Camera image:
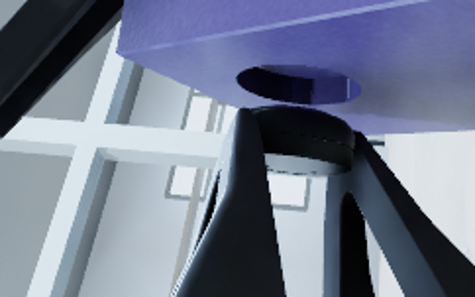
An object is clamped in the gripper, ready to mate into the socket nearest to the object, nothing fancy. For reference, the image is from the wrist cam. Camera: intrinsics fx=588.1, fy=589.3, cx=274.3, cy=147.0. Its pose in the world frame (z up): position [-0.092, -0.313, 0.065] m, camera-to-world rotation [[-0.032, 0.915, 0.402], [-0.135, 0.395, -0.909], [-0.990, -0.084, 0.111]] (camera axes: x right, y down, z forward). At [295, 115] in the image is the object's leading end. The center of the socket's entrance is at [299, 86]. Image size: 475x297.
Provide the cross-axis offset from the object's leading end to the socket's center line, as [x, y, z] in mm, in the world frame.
[-0.2, 0.2, -0.2]
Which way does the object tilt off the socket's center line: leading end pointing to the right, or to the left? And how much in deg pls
right, 1°
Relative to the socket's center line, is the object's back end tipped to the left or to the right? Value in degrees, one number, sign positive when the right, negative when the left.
-1
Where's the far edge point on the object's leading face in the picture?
[294, 126]
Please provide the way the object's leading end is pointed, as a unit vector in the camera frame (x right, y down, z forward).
[0.12, -0.98, 0.18]
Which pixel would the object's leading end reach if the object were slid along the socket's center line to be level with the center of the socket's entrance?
[298, 87]
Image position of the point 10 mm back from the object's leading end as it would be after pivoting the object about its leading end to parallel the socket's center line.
[291, 155]
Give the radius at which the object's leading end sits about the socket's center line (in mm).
0 mm
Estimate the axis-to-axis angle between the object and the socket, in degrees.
1°
